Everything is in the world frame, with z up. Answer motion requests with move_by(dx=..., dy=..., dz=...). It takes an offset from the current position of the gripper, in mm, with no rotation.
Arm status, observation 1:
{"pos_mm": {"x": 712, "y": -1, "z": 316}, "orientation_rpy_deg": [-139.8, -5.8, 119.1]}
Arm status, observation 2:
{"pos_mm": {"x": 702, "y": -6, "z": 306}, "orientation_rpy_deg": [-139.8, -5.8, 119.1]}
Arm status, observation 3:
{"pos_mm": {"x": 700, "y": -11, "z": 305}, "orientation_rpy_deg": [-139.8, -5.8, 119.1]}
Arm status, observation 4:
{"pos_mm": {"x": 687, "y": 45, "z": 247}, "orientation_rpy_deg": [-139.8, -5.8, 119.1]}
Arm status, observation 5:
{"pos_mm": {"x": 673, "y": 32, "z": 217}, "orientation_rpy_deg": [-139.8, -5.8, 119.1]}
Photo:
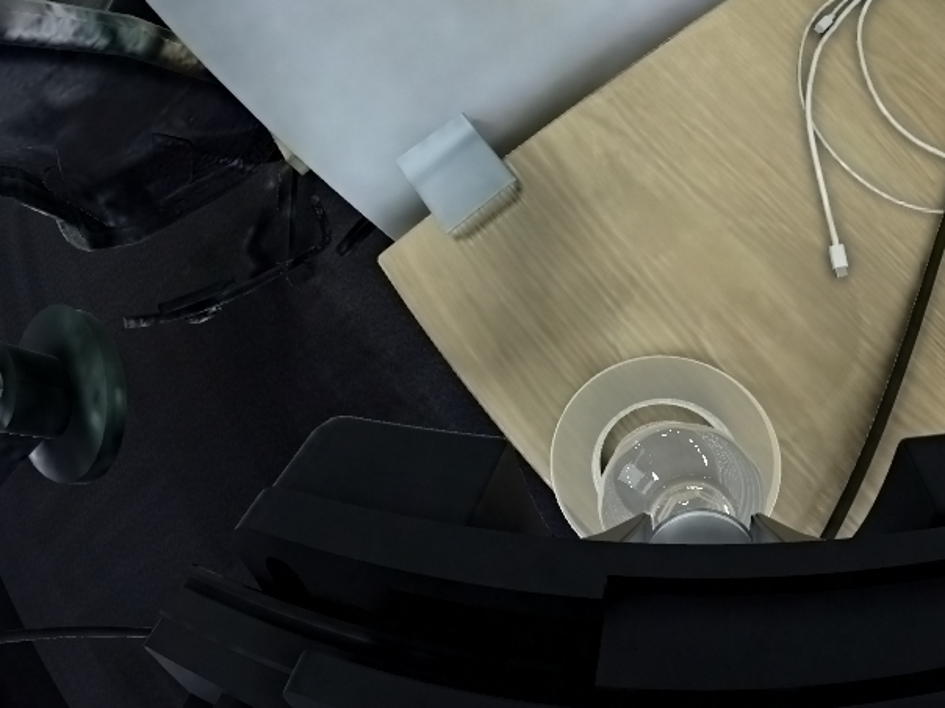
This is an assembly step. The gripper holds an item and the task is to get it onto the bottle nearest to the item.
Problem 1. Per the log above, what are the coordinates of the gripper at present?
{"x": 673, "y": 32, "z": 217}

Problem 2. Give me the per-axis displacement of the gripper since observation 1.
{"x": -39, "y": 33, "z": -99}

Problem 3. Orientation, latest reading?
[-139.8, -5.8, 119.1]

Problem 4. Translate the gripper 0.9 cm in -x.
move_by(dx=-9, dy=0, dz=0)
